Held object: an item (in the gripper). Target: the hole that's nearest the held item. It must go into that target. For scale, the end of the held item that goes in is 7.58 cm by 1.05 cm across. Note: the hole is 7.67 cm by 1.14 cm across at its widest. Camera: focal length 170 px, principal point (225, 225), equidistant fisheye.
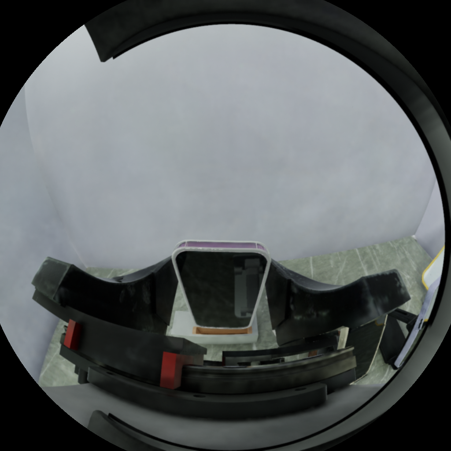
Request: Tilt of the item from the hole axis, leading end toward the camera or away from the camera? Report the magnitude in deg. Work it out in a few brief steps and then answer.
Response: Leading end at (222, 325)
50 mm back along its center line: (222, 310)
If it were straight, that would be at (218, 310)
The difference has a component of 1.0 px toward the camera
At about 0.75 px/mm, that's 1.0 / 0.75 = 1.3 mm
Its tail end leans asin(1.3 / 50) = 1° that way, so its leading end points away from the camera
So: 1° away

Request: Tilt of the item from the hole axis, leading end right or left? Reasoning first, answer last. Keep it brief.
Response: Leading end at (222, 325)
50 mm back along its center line: (222, 310)
If it were straight, that would be at (218, 310)
The difference has a component of 3.8 px right
At about 0.87 px/mm, that's 3.8 / 0.87 = 4.4 mm
Its tail end leans asin(4.4 / 50) = 5° that way, so its leading end points left
So: Left

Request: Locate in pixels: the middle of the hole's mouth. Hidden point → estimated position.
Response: (221, 330)

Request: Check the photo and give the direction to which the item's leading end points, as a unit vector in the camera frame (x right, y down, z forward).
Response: [-0.01, 0.82, 0.57]

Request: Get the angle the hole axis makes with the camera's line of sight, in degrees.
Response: 21

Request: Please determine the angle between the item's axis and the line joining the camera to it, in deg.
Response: 21

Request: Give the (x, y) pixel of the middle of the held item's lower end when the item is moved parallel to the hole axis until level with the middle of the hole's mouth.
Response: (223, 329)
